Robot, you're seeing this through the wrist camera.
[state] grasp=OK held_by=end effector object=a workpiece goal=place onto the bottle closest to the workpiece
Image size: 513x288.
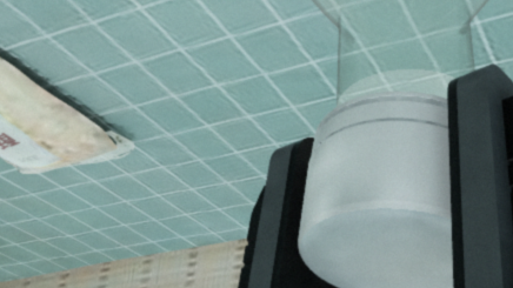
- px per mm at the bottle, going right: 5.5
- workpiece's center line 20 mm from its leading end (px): (398, 256)
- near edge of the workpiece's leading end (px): (403, 90)
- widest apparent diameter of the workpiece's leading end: 183 px
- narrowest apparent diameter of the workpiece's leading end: 106 px
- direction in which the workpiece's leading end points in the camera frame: [0.12, -0.77, 0.63]

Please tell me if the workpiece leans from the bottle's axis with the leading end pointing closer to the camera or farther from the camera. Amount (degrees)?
farther, 6 degrees

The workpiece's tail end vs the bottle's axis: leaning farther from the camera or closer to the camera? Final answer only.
closer
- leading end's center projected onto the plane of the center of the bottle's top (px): (402, 93)
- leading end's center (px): (404, 149)

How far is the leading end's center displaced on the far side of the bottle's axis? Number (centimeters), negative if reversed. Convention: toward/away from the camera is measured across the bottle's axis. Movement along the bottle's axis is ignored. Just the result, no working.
-0.57
